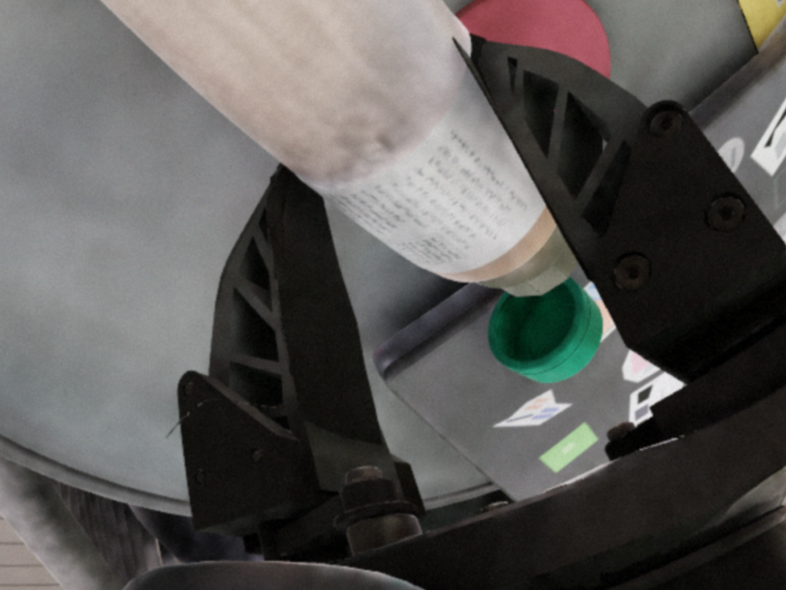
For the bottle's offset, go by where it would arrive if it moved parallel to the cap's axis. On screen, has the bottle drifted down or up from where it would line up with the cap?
Up
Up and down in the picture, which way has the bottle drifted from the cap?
Up
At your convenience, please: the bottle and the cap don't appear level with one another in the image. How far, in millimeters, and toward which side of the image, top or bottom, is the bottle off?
Toward the top, 19 mm
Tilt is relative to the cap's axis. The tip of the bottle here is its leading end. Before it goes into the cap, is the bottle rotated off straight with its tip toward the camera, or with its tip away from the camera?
It's rotated with its tip away from the camera.
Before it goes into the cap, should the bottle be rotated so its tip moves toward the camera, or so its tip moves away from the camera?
It should be rotated so its tip moves toward the camera.
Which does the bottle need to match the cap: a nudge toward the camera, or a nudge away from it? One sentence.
It needs a nudge away from the camera.
